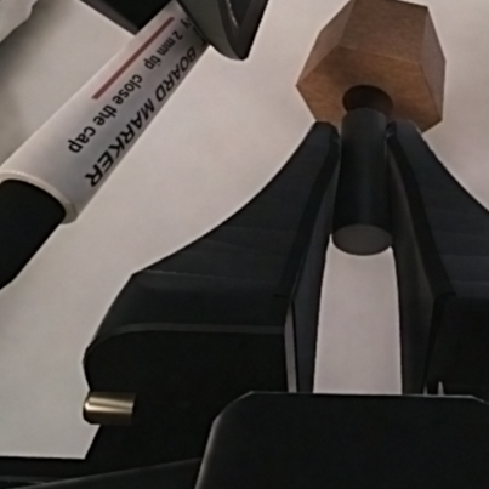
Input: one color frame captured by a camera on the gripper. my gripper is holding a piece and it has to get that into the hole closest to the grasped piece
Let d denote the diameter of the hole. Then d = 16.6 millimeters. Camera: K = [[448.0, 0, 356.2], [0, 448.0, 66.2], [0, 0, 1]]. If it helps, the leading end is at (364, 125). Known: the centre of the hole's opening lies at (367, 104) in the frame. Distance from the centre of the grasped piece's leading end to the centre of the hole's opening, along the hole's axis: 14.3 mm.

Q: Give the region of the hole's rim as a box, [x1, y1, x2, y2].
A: [342, 84, 393, 122]

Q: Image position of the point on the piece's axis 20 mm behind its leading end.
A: (363, 183)

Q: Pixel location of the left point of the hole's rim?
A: (342, 98)

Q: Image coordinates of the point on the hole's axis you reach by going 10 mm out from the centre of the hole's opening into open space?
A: (362, 127)

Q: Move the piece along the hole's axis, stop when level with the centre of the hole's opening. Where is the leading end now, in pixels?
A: (372, 92)

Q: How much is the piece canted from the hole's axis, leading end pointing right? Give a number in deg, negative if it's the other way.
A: -9.2

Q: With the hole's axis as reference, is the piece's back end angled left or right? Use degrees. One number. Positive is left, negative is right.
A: -9.2

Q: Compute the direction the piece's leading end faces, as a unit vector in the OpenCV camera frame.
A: [0.03, -0.64, 0.77]

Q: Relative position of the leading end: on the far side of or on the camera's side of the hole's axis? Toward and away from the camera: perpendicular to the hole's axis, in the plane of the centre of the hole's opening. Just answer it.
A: camera's side

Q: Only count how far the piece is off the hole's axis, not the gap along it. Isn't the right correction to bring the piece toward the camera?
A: No
